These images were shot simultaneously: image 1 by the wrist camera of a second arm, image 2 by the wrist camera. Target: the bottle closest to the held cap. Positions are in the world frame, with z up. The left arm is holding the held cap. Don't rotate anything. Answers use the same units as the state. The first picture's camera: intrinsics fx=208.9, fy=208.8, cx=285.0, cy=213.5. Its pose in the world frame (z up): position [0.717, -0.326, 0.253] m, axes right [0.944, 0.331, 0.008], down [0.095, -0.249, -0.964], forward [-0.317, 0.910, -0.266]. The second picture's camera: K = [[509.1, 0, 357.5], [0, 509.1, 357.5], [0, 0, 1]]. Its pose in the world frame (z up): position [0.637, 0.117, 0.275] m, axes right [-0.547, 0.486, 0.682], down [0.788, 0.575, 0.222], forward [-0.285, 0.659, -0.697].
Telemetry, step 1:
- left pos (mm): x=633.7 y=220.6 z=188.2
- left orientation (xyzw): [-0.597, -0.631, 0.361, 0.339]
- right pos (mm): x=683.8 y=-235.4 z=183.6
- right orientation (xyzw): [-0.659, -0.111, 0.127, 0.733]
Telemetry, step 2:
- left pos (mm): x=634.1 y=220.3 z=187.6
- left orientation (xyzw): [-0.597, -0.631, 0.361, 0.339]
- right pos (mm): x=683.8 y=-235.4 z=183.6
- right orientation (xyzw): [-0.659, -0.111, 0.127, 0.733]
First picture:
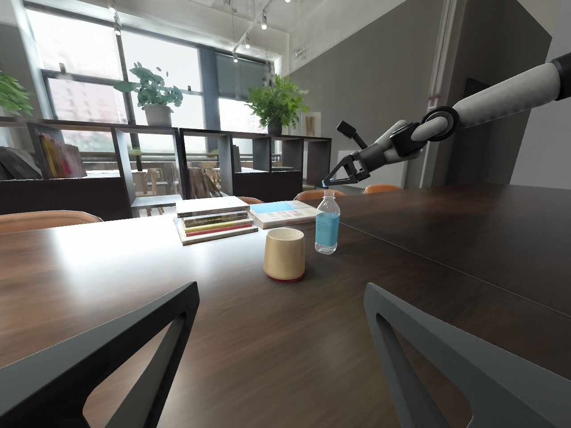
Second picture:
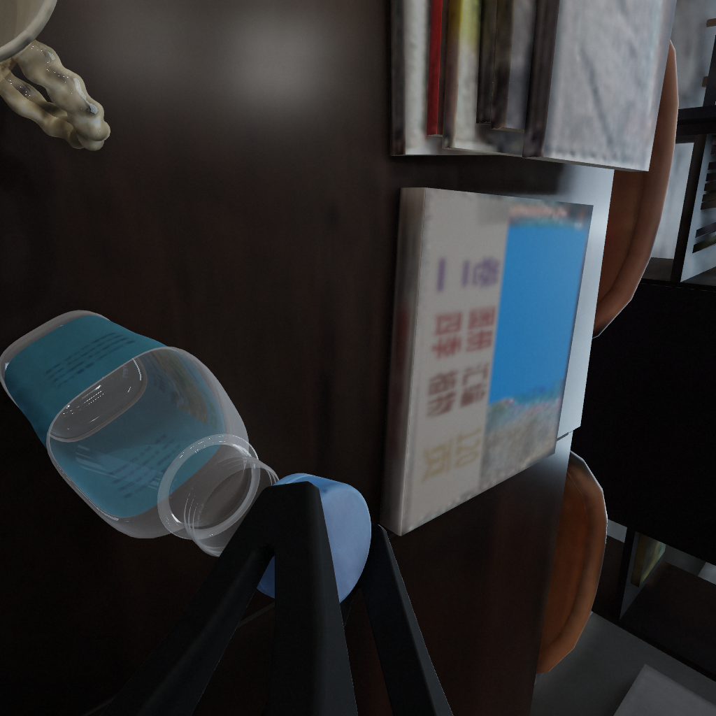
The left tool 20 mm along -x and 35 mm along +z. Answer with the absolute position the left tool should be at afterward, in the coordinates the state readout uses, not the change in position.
x=614.1 y=220.3 z=222.6
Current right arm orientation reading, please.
[-0.659, -0.111, 0.127, 0.733]
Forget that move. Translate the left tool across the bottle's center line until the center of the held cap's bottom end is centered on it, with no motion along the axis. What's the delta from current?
x=2.8 y=-5.5 z=0.0
